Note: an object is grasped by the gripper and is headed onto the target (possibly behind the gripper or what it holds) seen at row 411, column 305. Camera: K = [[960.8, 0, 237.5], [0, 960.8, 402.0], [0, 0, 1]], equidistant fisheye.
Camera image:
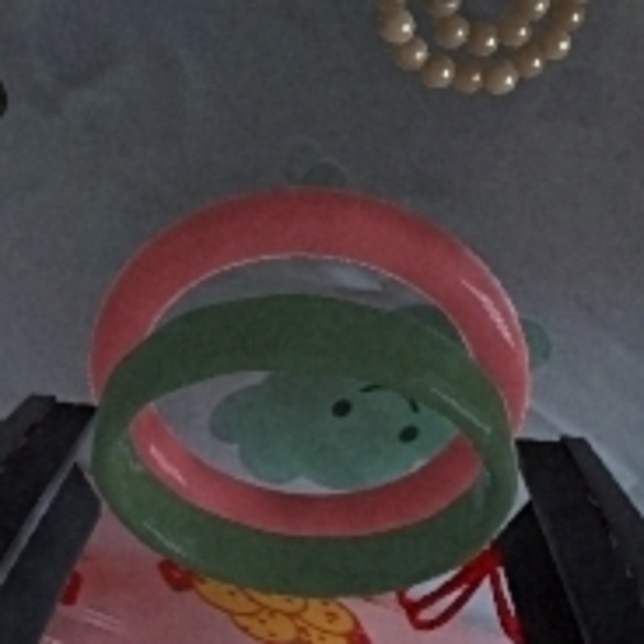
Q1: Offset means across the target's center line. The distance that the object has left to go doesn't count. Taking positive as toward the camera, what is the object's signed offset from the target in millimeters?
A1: +10.5 mm
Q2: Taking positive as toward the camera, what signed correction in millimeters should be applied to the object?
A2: -10.5 mm
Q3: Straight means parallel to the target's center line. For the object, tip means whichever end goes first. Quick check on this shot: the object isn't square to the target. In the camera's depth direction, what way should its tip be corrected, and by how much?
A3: Away from the camera, 10°
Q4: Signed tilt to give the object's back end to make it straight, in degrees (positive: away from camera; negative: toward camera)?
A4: -10°
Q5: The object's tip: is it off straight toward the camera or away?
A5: Toward, by 10°.
